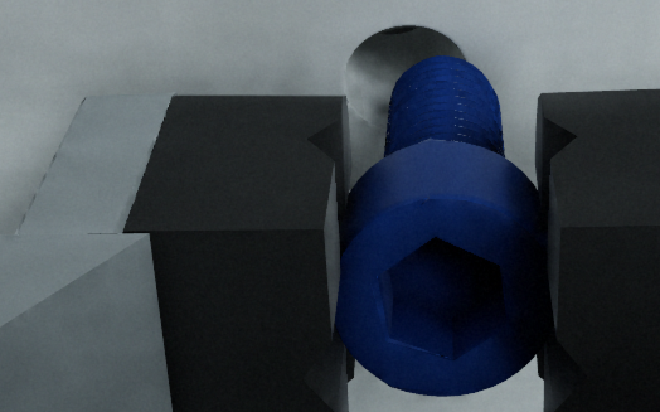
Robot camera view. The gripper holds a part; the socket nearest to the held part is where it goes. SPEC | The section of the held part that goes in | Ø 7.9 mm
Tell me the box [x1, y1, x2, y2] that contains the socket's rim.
[344, 27, 466, 130]
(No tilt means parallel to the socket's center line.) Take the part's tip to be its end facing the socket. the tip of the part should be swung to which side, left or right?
left
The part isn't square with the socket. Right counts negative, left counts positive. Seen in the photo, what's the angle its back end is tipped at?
4°
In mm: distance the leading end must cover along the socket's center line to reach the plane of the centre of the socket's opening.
1.4 mm
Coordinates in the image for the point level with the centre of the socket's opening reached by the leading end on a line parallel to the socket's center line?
(442, 97)
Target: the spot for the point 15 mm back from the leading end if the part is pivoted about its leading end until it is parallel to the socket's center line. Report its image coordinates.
(470, 241)
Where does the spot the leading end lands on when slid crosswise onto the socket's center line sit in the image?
(407, 90)
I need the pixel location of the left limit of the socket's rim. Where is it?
(345, 90)
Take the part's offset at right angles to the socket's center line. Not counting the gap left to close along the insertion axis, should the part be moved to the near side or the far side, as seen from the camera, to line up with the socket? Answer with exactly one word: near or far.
near
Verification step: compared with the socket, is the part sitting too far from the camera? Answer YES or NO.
YES
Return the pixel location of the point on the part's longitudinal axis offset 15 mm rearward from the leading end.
(444, 198)
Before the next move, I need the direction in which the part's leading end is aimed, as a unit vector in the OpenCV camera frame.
[-0.02, -0.38, 0.93]
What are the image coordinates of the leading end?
(444, 107)
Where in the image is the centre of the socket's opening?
(406, 80)
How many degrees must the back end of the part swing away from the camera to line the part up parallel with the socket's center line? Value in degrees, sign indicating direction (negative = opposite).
13
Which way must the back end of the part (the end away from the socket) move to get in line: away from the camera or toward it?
Away from the camera
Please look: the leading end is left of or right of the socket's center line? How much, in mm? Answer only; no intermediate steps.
Right, 2.4 mm
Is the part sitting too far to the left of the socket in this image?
No
